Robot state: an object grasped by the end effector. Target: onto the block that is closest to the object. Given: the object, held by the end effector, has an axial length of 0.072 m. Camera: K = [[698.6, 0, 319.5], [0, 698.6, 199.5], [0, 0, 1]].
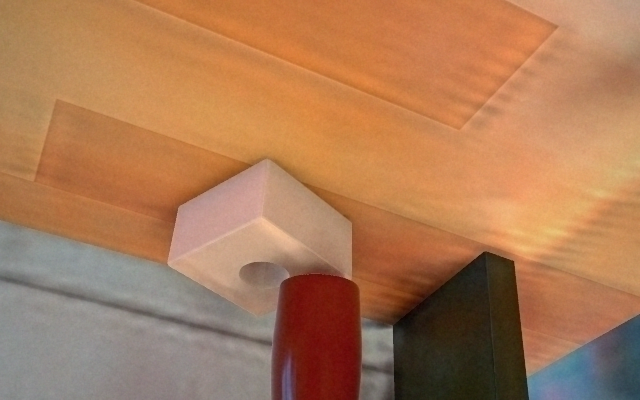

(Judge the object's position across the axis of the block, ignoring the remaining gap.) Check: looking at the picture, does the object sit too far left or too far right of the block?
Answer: Too far right
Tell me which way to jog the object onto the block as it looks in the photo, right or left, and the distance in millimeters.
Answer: Left, 13 millimeters
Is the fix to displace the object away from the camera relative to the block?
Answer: Yes
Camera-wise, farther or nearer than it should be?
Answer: Nearer
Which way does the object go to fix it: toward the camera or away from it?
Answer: Away from the camera, 5 mm.
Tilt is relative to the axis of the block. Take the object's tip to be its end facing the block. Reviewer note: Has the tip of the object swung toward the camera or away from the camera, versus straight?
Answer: The tip has swung 11° toward the camera.
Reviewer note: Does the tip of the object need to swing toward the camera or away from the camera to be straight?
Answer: The tip needs to swing 11° away from the camera.
